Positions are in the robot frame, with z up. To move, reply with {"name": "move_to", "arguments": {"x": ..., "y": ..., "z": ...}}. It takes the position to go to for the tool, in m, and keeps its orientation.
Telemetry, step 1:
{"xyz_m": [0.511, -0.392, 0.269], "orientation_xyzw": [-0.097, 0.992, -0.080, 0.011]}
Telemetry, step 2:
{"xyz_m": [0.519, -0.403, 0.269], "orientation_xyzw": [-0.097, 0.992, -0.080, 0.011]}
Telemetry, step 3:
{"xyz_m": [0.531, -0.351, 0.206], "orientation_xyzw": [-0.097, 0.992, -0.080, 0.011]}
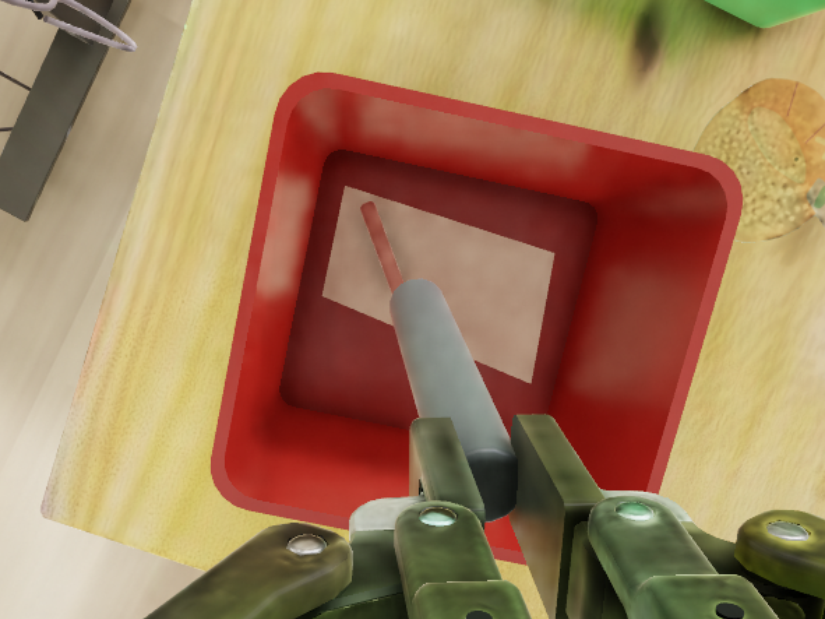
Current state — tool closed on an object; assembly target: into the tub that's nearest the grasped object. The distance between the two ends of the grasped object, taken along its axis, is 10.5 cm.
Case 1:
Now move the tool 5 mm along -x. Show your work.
Now at [0.531, -0.351, 0.206]
Move by [-0.005, 0.000, 0.000]
x: 0.531 - 0.005 = 0.526
y: -0.351 + 0.000 = -0.351
z: 0.206 + 0.000 = 0.206
So: {"name": "move_to", "arguments": {"x": 0.526, "y": -0.351, "z": 0.206}}
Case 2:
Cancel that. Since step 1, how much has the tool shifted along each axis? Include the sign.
[0.020, 0.041, -0.063]
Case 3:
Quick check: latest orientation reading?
[-0.097, 0.992, -0.080, 0.011]
